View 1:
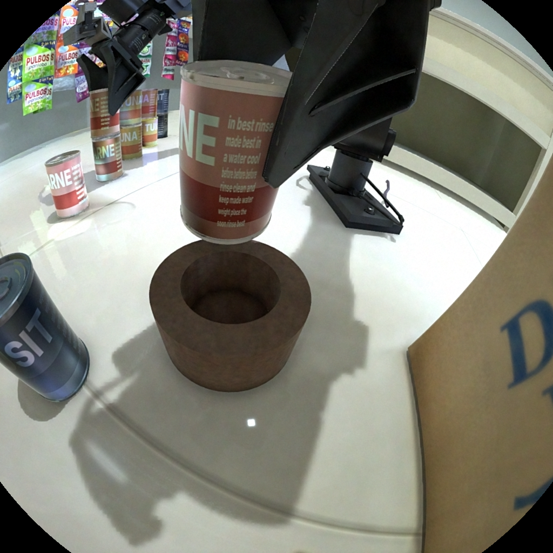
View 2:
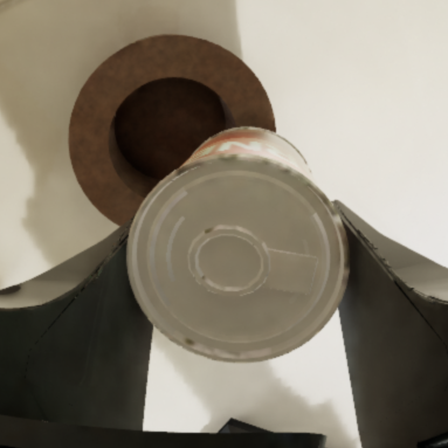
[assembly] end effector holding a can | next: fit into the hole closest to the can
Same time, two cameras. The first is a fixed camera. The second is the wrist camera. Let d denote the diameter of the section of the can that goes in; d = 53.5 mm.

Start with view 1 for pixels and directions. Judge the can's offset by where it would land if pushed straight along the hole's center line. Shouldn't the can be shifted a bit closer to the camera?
Yes
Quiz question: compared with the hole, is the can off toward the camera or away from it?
Away from it
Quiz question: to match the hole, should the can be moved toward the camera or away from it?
Toward it
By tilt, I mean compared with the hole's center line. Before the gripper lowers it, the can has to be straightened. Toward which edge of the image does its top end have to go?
Left
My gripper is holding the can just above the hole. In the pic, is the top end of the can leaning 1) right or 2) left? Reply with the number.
1
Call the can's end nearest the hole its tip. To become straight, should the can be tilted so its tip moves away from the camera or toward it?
It should be tilted so its tip moves toward the camera.
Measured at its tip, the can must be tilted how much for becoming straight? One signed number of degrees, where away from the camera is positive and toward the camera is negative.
-15°
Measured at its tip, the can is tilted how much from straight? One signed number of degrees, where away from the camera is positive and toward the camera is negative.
+15°
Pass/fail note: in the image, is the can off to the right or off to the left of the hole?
Off to the left
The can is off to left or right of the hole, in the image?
Left
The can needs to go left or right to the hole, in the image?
Right
